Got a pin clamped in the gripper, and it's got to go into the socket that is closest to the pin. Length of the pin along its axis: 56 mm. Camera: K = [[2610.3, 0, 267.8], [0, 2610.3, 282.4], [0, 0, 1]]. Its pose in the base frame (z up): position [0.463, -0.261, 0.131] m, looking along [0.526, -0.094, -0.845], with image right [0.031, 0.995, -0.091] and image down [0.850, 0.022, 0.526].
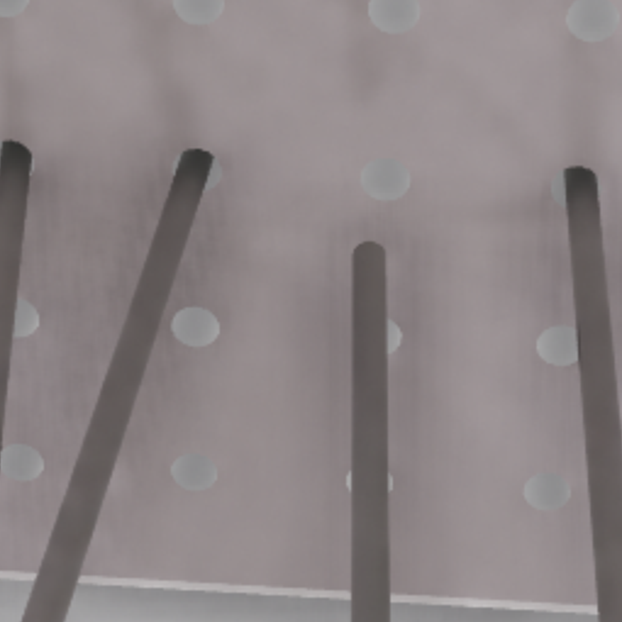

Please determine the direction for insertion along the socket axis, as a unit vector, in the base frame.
[0.00, 0.00, -1.00]
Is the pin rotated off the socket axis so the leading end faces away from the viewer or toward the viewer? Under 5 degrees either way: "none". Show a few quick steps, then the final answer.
Leading end at (369, 247)
20 mm back along its center line: (370, 539)
If it were straight, that would be at (342, 484)
The difference has a component of 55.8 px away from the viewer
At about 18.33 px/mm, that's 55.8 / 18.33 = 3.0 mm
Its tail end leans asin(3.0 / 20) = 9° that way, so its leading end points toward the viewer
Answer: Toward
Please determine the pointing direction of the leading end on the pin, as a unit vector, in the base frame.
[-0.16, -0.06, -0.99]
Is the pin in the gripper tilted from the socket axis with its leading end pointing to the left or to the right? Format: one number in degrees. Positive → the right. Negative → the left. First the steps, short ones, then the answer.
Leading end at (369, 247)
20 mm back along its center line: (370, 539)
If it were straight, that would be at (342, 484)
The difference has a component of 34.2 px to the right
At about 22.89 px/mm, that's 34.2 / 22.89 = 1.5 mm
Its tail end leans asin(1.5 / 20) = 4° that way, so its leading end points to the left
Answer: -4
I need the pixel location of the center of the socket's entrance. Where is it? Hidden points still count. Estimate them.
(385, 179)
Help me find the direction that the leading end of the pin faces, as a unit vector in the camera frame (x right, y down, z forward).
[0.03, -0.66, 0.76]
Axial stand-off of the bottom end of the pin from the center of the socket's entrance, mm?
6.9 mm
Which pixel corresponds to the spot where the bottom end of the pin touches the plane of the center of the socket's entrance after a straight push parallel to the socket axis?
(377, 178)
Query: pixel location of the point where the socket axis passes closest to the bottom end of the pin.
(378, 248)
